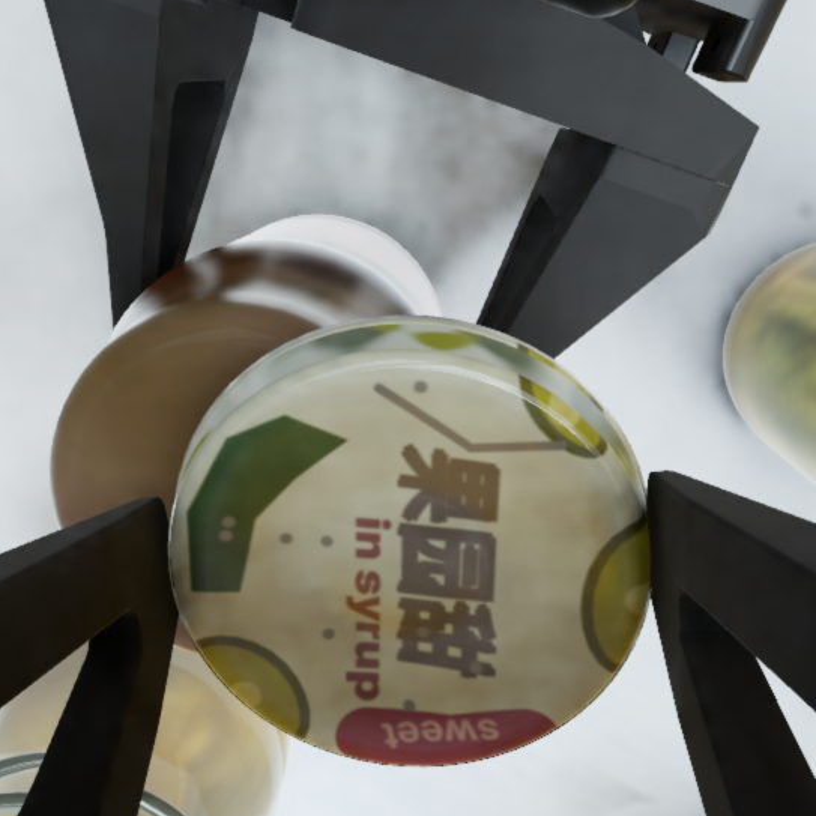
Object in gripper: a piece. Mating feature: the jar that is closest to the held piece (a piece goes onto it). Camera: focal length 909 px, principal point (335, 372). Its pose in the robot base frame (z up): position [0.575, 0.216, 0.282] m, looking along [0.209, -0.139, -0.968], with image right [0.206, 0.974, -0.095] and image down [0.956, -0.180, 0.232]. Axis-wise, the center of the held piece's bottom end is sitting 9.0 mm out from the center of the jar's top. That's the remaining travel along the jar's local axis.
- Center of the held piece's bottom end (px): (406, 536)
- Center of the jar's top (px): (226, 499)
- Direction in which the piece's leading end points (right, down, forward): [0.10, -0.35, 0.93]
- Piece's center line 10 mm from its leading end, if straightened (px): (404, 572)
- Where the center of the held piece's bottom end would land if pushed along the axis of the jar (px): (407, 509)
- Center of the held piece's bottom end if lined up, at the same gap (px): (211, 524)

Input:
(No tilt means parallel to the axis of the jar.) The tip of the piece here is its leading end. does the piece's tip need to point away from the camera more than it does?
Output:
yes

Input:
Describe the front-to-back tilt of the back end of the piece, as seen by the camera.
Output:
Leaning away from the camera

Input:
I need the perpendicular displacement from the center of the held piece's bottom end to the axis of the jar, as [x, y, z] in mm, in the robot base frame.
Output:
[-5.7, -24.1, 0.0]

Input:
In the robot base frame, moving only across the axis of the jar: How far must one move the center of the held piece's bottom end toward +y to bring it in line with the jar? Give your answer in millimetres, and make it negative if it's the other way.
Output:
-24.1

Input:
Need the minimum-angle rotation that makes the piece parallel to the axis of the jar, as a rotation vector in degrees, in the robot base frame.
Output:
[-2, -7, 0]

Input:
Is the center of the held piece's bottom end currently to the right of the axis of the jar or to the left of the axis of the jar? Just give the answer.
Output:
Right

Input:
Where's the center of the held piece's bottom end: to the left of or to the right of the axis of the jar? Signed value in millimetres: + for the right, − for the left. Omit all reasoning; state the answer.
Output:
+24.0
